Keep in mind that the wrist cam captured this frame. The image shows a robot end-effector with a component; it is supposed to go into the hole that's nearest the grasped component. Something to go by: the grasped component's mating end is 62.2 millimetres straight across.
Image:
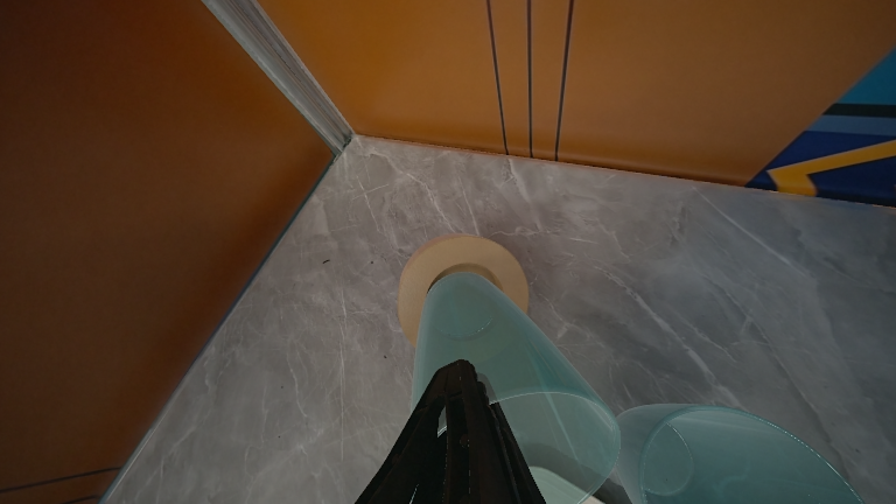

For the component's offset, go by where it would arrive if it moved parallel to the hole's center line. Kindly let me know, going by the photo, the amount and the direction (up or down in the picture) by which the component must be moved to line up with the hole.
Down, 2 mm
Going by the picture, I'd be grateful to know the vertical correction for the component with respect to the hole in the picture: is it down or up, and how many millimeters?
Down, 2 mm
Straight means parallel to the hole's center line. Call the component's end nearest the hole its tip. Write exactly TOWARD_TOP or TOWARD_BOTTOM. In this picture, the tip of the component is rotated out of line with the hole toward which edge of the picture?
TOWARD_TOP
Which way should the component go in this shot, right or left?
It should go right.
